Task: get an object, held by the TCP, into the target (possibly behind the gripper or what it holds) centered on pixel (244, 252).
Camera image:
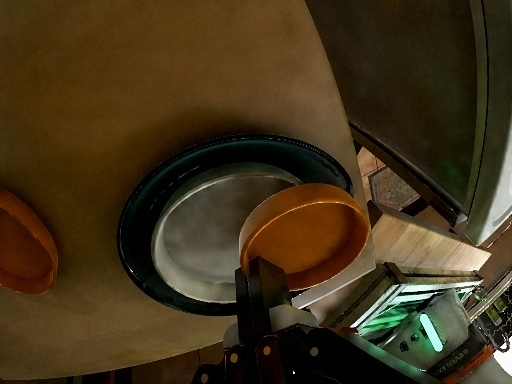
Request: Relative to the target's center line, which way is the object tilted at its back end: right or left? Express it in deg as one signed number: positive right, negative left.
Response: -3.7

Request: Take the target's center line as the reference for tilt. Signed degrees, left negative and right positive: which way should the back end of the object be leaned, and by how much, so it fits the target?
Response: +3.7°

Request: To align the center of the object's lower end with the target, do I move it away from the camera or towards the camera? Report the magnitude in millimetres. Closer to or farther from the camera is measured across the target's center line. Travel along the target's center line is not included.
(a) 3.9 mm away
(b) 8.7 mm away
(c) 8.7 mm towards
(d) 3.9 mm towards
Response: b

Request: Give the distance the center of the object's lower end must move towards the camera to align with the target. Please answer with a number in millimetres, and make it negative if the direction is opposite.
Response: -8.7

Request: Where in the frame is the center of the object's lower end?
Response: (301, 234)

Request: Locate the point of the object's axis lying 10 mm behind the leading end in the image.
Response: (307, 250)

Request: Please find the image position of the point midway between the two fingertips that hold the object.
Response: (260, 269)

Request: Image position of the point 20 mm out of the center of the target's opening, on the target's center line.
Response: (253, 282)

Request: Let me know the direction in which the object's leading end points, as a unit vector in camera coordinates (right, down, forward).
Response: [-0.17, -0.57, 0.80]

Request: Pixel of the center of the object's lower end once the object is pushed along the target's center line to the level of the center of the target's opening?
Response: (293, 220)

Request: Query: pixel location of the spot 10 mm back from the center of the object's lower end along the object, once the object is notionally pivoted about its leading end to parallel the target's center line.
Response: (309, 250)

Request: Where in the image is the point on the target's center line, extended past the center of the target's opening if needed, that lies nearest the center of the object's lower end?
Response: (248, 267)
